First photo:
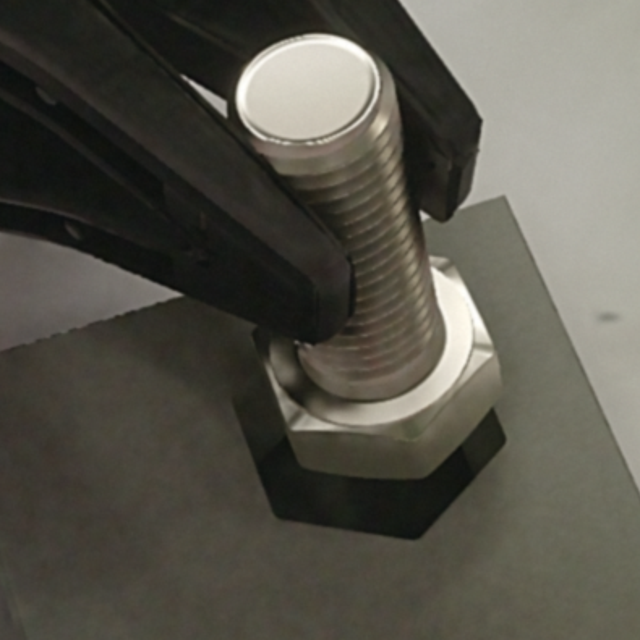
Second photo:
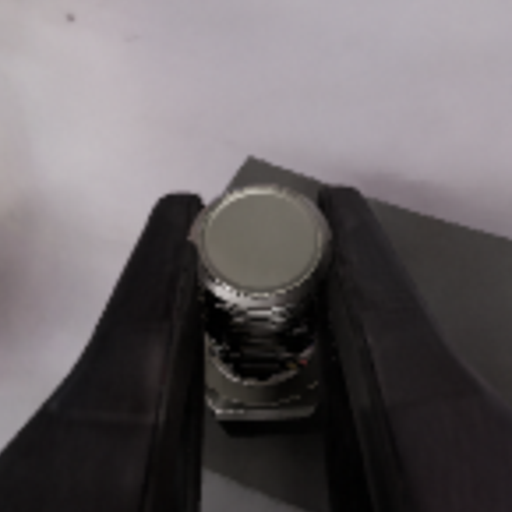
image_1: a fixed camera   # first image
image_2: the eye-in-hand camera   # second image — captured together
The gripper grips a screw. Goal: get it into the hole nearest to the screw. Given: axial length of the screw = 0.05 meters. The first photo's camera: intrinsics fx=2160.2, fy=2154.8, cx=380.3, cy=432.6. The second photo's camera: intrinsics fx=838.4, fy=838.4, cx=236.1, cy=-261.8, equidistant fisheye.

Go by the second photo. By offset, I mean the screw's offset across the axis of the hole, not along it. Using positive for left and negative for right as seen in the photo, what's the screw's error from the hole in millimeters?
+2.4 mm
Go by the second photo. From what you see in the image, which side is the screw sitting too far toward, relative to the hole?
The left
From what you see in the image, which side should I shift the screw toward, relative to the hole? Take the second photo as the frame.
The right
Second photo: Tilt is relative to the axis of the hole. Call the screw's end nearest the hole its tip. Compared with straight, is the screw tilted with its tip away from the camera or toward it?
It's tilted with its tip away from the camera.
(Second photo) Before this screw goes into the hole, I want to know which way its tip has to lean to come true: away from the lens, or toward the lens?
Toward the lens
